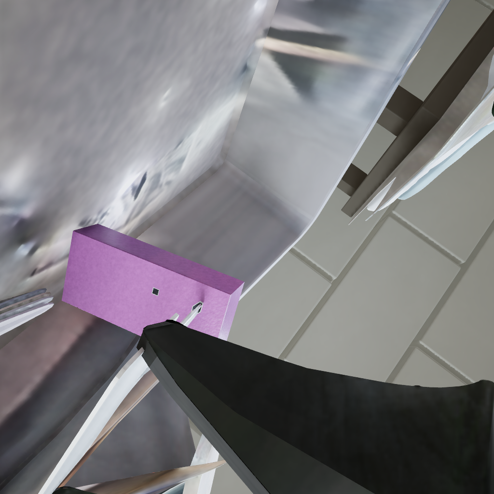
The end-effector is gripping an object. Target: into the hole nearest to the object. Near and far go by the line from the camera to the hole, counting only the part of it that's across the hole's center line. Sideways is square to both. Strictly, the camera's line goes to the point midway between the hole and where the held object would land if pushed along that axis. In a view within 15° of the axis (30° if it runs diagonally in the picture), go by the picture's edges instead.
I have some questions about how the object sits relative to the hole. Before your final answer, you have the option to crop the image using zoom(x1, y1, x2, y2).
zoom(150, 260, 250, 360)
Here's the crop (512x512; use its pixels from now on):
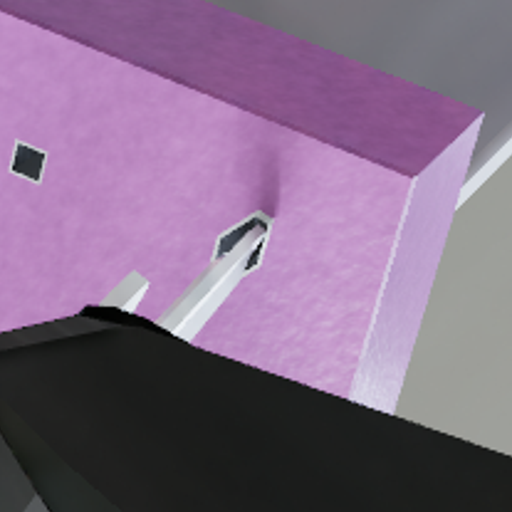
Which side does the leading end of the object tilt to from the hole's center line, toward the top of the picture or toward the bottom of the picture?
Up
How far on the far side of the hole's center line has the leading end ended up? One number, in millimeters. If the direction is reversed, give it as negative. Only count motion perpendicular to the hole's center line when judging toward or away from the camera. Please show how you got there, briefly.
Leading end at (256, 236), hole at (238, 251)
Gap along the axis ≈ 0.4 mm
Pushed straight in, it lands at (258, 234)
Its miss has a component of 25.4 px to the near side
Scale that way ≈ 9.99 px/mm
Offset = 25.4 / 9.99 = 2.5 mm
Answer: -2.5
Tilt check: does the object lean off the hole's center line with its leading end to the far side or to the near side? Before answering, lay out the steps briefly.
If it were straight, the object would be seen about 32° from end-on
It's seen about 29° from end-on
Its rear end leans 32 - 29 = 3° to the near side, so its leading end points to the far side
Answer: Far side
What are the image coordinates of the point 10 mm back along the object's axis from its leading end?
(216, 281)
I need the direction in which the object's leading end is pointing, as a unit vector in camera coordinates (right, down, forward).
[0.23, -0.24, 0.94]
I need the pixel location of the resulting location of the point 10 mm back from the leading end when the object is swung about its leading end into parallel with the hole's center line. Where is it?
(207, 278)
